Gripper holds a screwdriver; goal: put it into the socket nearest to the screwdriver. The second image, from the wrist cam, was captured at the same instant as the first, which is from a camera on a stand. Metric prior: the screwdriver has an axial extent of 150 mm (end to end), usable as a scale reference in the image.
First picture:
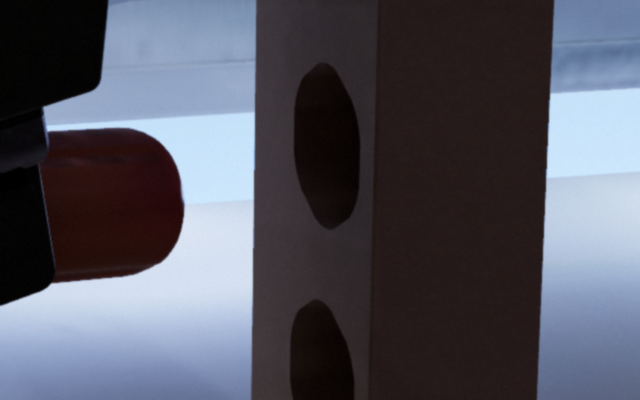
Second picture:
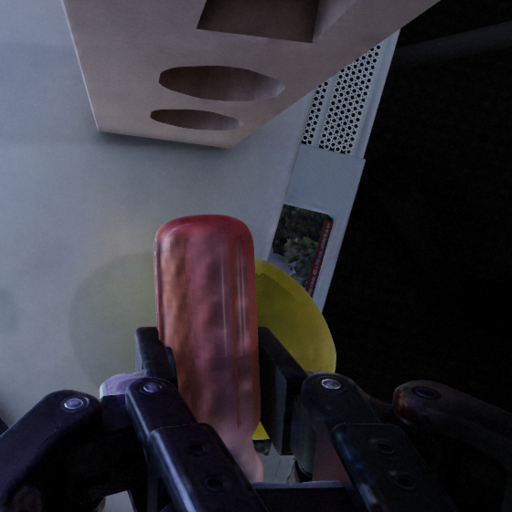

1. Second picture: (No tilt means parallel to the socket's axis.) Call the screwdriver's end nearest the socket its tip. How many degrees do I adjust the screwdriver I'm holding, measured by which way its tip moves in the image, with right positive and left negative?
11°

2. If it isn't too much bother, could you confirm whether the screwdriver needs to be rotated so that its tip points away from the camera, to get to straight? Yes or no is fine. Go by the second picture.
No

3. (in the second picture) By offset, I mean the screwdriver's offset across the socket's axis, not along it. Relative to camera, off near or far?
Far

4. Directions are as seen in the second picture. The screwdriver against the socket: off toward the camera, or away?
away
